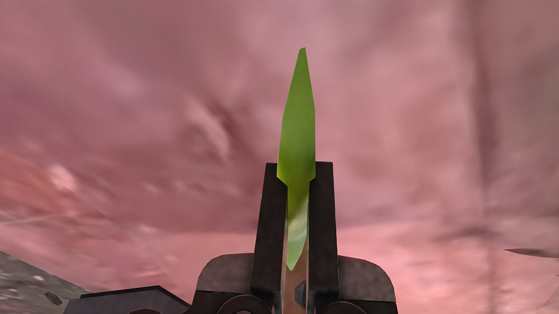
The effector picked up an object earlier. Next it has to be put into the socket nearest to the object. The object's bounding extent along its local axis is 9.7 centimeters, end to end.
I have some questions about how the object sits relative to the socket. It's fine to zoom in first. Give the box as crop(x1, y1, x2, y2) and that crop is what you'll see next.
crop(230, 174, 370, 314)
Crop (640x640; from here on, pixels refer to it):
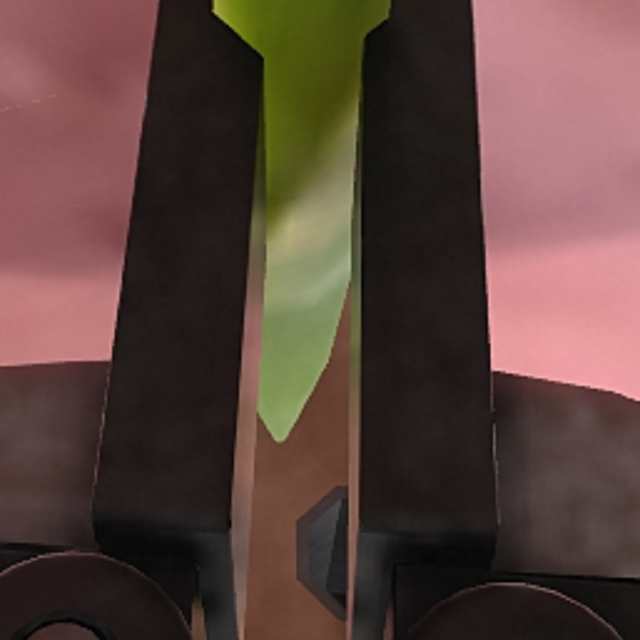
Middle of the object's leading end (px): (279, 437)
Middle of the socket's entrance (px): (362, 552)
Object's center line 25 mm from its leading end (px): (286, 288)
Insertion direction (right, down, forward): [-0.02, 0.67, 0.74]
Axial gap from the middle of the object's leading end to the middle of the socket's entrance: 33.6 mm
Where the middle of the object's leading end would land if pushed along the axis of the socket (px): (265, 576)
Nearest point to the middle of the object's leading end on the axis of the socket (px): (393, 412)
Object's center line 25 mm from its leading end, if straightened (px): (293, 297)

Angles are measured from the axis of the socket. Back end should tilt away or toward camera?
toward

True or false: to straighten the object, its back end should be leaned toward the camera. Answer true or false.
true

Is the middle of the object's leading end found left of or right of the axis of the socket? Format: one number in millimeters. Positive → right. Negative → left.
-9.5

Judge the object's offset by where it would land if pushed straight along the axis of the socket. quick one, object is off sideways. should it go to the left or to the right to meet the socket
to the right

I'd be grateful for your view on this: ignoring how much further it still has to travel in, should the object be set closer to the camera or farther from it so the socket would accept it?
farther

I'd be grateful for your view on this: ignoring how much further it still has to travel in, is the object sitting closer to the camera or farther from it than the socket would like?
closer
